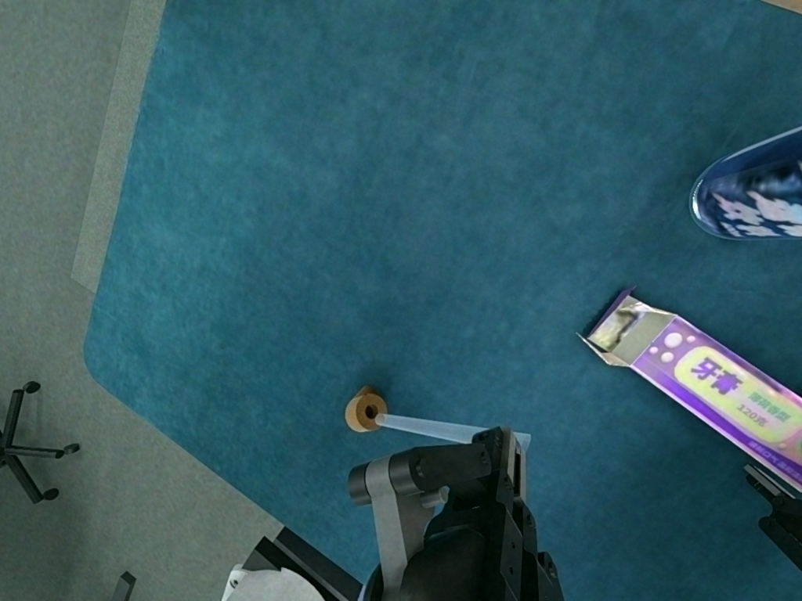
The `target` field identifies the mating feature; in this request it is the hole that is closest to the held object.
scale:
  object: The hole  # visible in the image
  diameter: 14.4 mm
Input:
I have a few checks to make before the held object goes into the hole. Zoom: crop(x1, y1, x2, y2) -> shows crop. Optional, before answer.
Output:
crop(340, 380, 440, 480)
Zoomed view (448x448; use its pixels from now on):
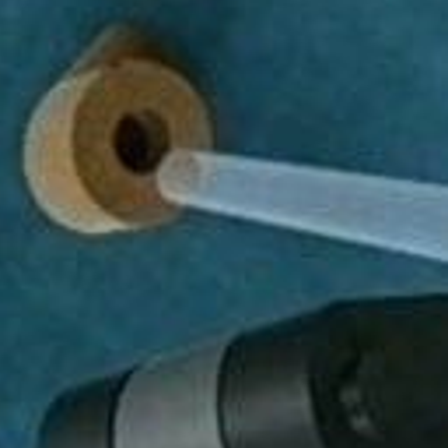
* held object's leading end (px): (179, 175)
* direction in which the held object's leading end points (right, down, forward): [-0.47, 0.23, 0.85]
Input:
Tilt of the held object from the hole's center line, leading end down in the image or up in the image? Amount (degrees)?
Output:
8° up
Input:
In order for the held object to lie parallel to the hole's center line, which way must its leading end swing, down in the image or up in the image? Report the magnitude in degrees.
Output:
8° down
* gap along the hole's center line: 10 mm
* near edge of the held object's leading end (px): (156, 180)
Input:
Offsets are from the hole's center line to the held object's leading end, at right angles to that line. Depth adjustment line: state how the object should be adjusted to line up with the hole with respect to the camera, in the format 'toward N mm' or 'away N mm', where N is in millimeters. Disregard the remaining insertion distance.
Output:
toward 3 mm
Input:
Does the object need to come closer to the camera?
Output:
Yes.
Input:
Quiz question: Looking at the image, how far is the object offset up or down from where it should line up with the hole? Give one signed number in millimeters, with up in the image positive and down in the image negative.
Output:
-9 mm
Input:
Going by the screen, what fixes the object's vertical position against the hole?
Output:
Bring it higher
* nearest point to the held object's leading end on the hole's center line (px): (162, 136)
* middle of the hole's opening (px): (142, 140)
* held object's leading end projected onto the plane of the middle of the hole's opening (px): (159, 179)
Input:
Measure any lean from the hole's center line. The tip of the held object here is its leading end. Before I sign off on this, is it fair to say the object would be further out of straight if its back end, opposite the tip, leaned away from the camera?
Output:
No
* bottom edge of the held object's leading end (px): (182, 201)
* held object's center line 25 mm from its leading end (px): (230, 184)
